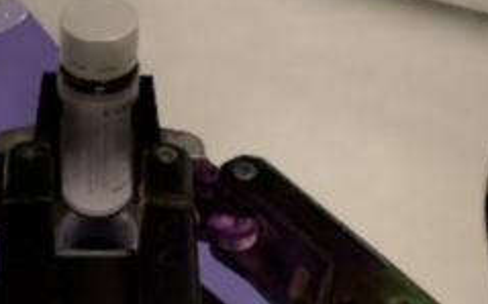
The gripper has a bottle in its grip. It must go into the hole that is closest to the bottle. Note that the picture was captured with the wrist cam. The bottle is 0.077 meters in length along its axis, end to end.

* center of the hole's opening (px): (96, 237)
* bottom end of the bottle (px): (97, 195)
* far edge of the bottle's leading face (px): (96, 170)
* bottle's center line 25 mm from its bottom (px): (97, 147)
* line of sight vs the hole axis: 29°
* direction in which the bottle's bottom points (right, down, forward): [0.02, 0.70, 0.72]
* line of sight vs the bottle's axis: 38°
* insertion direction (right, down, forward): [0.04, 0.62, 0.78]
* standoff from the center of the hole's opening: 12.6 mm
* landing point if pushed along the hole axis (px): (97, 214)

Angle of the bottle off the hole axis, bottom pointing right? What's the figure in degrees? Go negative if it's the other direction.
-1

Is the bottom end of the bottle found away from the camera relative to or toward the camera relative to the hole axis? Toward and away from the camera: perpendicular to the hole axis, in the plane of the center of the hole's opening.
away

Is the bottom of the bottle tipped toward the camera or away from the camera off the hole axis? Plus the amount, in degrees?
6° toward

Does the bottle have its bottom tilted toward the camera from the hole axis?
yes

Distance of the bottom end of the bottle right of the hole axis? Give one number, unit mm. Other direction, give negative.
0.2
